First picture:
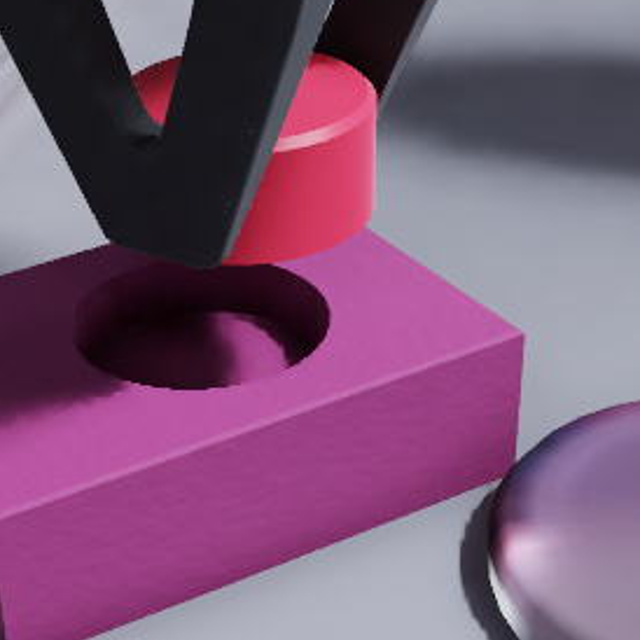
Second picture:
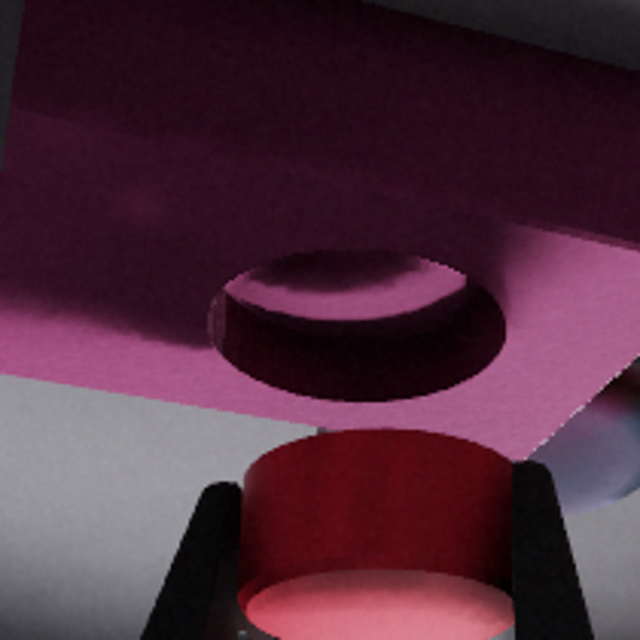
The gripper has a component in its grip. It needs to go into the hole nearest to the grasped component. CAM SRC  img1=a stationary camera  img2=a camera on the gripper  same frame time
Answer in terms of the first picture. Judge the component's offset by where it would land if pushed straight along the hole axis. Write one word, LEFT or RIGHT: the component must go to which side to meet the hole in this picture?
LEFT
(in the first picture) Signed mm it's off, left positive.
-6.0 mm
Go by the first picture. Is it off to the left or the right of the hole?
right
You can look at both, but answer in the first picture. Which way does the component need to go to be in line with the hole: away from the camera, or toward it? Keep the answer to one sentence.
It needs to go away from the camera.
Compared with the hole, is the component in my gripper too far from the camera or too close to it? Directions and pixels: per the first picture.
It's too close to the camera.
